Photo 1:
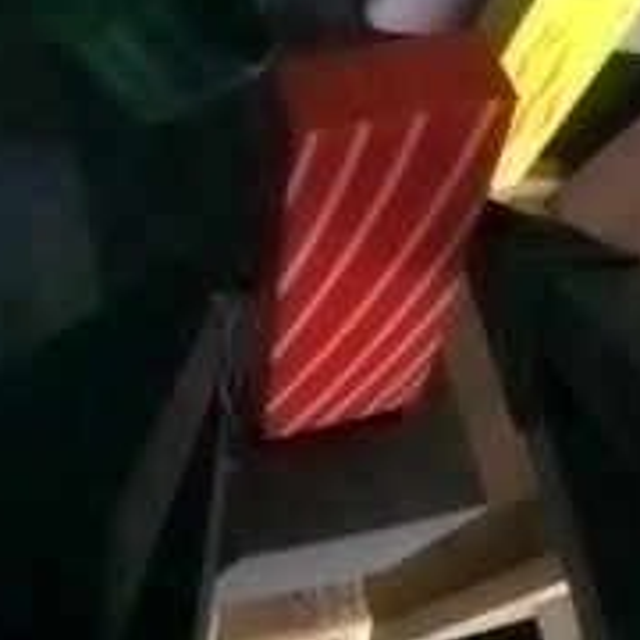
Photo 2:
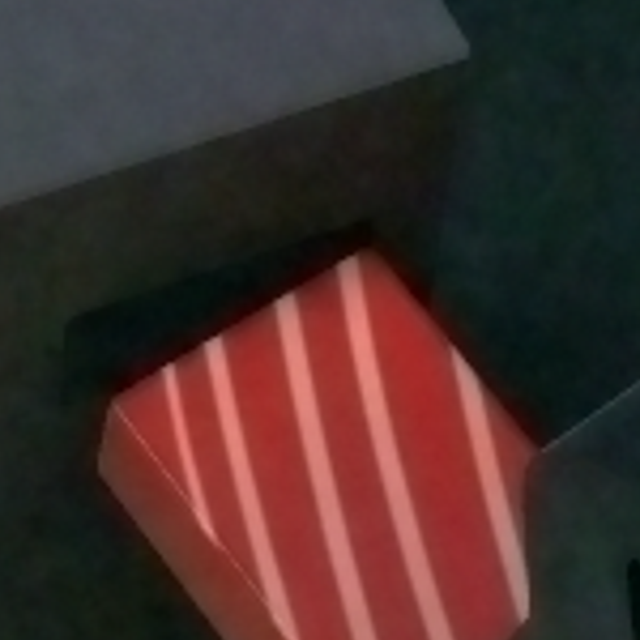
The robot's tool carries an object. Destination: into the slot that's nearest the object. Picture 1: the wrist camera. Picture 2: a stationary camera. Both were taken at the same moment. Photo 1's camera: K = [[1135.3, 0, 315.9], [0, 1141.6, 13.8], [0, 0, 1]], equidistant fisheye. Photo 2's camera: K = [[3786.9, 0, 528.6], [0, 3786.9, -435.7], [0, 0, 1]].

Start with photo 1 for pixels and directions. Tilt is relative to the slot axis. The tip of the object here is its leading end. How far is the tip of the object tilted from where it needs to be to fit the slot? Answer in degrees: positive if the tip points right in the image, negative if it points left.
+14°
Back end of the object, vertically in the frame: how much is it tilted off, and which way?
3°, up
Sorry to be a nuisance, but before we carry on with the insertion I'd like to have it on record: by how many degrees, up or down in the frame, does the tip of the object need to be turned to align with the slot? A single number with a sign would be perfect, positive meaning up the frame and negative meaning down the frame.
+3°
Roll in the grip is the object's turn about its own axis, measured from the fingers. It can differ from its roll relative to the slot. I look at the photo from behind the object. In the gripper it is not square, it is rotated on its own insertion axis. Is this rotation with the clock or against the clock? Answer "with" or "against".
against
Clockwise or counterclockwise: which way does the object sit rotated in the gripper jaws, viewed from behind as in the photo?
Counterclockwise
